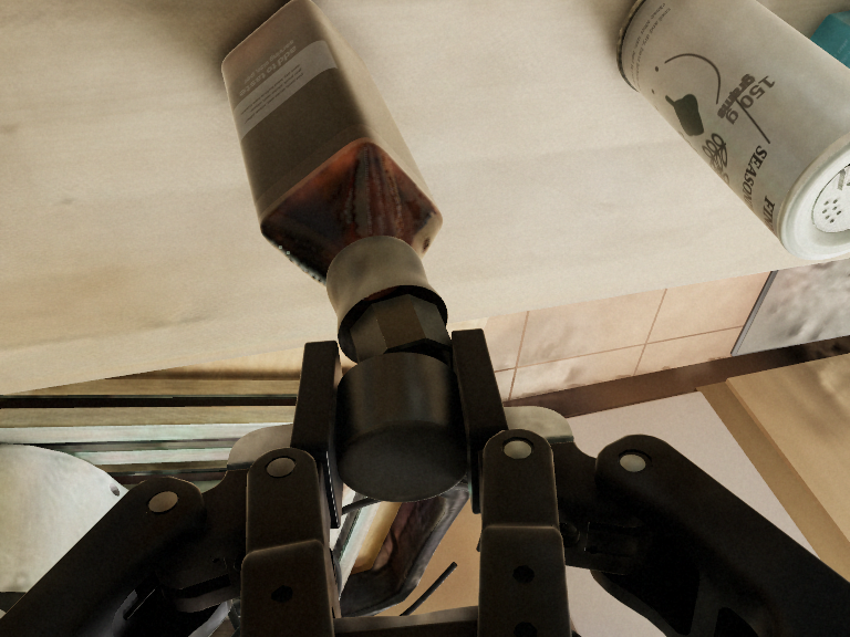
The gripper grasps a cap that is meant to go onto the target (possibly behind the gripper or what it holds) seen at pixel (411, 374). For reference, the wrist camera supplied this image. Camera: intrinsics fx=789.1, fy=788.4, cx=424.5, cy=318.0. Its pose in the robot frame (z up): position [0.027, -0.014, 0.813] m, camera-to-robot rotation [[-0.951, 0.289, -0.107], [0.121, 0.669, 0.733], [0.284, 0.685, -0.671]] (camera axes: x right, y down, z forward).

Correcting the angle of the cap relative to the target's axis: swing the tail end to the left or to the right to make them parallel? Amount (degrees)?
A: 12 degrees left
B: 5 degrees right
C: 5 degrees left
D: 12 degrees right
D
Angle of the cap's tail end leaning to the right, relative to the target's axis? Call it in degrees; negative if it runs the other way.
-12
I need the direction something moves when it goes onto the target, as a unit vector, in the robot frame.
[0.00, 0.00, -1.00]
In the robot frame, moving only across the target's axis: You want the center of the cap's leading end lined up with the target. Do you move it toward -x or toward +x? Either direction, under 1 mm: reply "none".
-x
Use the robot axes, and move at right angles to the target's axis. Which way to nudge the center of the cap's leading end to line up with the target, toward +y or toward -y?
+y
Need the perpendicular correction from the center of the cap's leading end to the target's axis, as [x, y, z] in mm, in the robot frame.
[-4.3, 2.5, 0.0]
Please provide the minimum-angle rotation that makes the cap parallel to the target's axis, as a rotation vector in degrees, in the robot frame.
[-2, -12, 0]
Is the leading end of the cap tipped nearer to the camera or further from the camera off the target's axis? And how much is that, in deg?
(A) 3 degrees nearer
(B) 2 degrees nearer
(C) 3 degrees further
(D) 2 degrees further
C
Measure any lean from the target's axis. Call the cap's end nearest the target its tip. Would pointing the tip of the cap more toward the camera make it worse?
No
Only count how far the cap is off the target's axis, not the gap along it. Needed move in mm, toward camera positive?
-3 mm
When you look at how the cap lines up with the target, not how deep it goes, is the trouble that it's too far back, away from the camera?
No
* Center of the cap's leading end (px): [399, 394]
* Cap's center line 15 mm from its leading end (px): [402, 453]
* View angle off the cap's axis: 50 degrees
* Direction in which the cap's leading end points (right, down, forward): [-0.07, -0.70, 0.71]
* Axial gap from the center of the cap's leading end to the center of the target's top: 6 mm
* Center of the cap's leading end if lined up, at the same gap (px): [419, 395]
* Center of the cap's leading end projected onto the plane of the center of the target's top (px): [391, 372]
